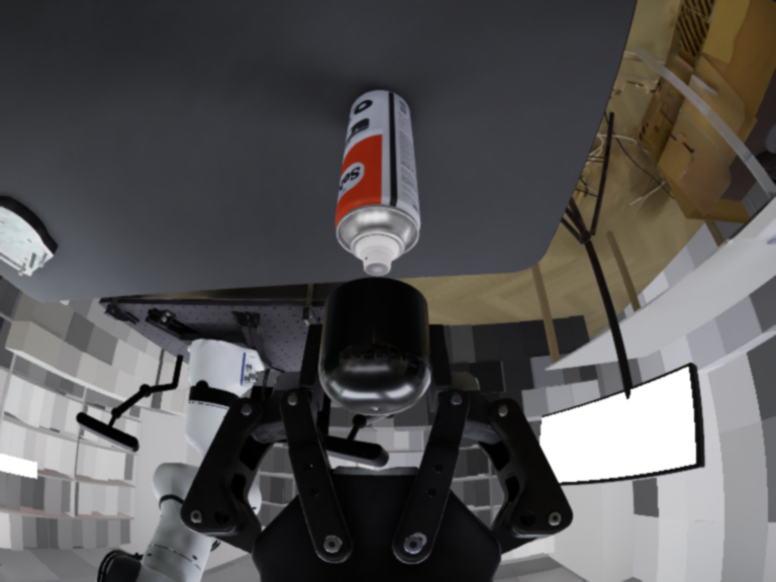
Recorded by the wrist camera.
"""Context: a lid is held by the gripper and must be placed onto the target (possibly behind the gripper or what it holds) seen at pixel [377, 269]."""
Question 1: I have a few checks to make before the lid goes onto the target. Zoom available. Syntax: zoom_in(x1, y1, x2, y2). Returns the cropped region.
zoom_in(260, 210, 470, 420)
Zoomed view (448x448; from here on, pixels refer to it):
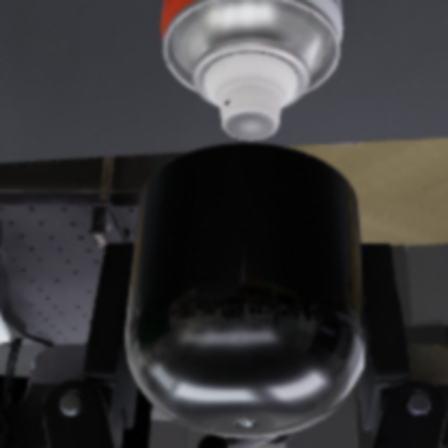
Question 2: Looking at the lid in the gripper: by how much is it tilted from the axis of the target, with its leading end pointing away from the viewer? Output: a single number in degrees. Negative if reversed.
9
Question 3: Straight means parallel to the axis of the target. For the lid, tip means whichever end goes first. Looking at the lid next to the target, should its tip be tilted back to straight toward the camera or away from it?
Its tip should be tilted back toward the camera.
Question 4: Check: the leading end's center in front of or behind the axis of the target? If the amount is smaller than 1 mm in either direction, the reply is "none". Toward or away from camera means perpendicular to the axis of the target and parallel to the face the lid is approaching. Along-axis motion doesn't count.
In front
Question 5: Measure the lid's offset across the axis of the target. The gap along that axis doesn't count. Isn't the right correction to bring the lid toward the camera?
No
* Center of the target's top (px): (250, 127)
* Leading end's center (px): (248, 213)
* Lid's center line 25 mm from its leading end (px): (247, 305)
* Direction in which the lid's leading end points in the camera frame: [-0.01, -0.78, 0.62]
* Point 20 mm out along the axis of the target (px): (249, 194)
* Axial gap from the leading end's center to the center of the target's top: 27.1 mm
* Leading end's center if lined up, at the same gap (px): (249, 220)
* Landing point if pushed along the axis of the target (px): (249, 119)
